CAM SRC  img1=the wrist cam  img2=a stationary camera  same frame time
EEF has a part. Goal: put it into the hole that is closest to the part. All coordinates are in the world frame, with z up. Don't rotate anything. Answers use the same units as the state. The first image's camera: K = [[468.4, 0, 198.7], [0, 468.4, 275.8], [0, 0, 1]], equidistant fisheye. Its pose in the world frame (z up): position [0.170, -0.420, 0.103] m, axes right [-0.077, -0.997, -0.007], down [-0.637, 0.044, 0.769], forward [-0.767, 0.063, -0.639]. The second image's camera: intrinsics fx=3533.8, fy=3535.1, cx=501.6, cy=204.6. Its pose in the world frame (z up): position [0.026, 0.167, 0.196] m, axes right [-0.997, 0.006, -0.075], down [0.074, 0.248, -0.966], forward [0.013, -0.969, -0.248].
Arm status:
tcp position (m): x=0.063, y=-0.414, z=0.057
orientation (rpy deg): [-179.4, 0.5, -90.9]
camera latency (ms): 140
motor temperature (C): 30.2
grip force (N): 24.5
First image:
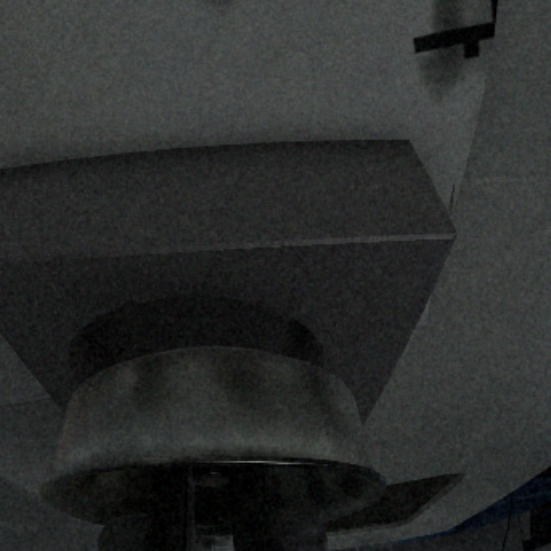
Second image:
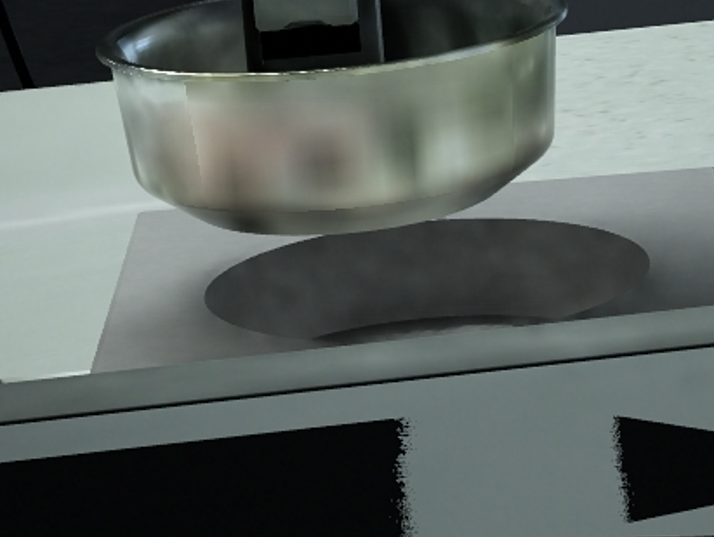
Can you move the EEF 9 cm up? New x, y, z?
x=0.063, y=-0.414, z=0.147
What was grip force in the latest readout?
24.5 N
